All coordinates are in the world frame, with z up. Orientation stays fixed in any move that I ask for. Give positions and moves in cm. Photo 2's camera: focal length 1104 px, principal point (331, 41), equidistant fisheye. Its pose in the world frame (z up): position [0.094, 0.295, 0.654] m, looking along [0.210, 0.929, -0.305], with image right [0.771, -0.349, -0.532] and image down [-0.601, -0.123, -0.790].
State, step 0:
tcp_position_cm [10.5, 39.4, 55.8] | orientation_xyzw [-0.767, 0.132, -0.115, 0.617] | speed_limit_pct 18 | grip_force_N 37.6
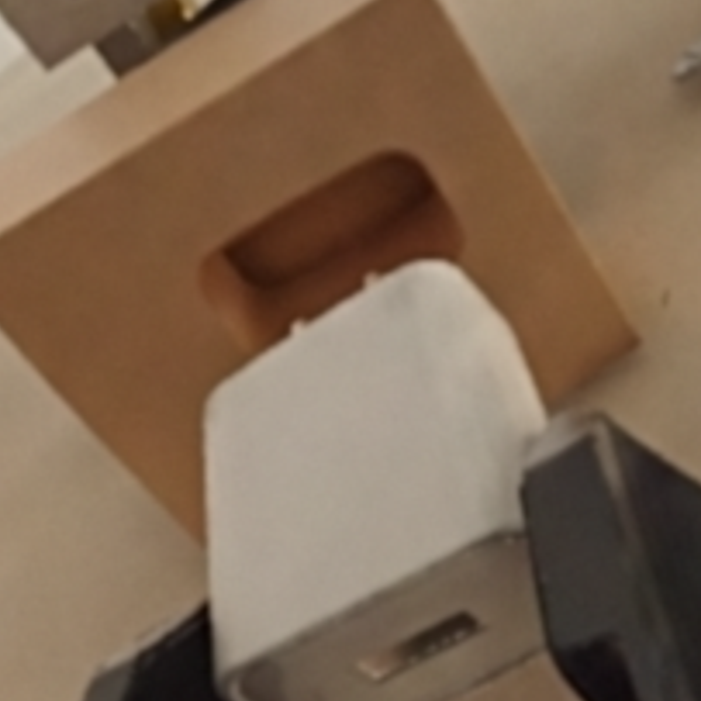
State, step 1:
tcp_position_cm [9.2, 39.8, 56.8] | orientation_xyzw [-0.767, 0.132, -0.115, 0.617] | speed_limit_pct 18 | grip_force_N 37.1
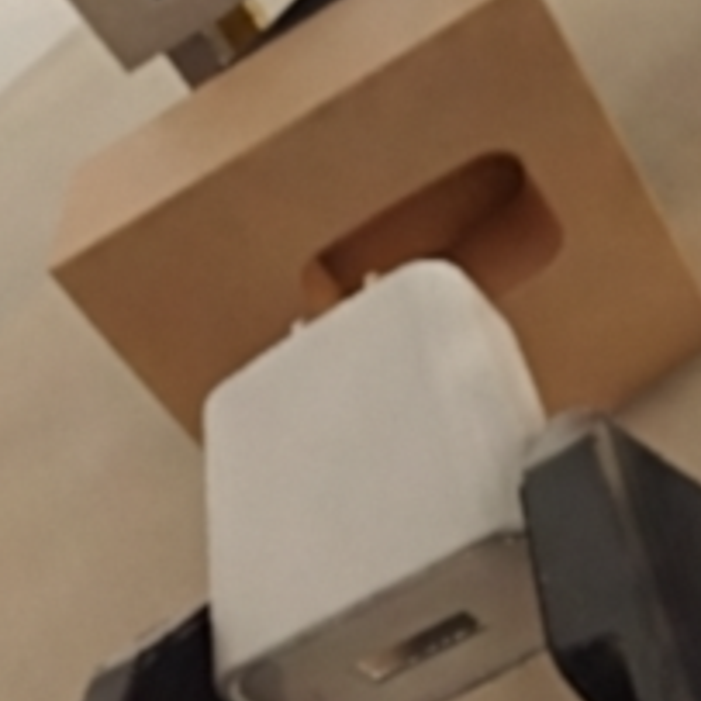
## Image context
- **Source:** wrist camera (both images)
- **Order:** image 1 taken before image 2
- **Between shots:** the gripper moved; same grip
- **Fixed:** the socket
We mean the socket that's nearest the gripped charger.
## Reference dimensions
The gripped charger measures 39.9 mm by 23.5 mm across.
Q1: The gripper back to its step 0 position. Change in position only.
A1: [1.3, -0.4, -1.0]
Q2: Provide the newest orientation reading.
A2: [-0.767, 0.132, -0.115, 0.617]
